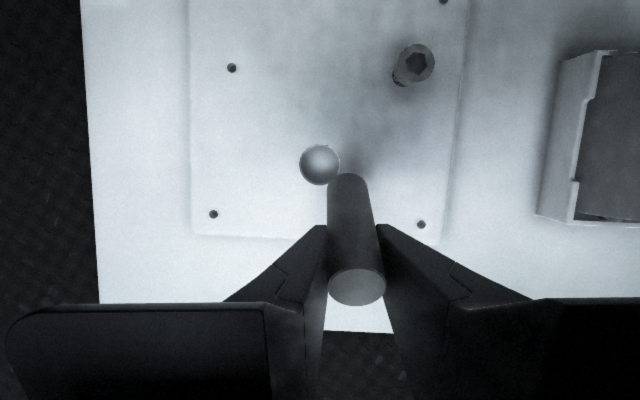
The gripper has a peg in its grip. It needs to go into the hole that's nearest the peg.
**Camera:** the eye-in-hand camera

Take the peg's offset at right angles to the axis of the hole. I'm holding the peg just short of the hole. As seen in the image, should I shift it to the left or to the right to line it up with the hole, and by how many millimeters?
To the left, 10.8 mm
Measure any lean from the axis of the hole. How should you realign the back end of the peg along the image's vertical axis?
Tilt it up
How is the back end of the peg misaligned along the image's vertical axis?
Tilted down
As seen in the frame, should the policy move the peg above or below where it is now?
Above
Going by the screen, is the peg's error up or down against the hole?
The error is down on the screen.
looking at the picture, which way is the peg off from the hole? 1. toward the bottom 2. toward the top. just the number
1
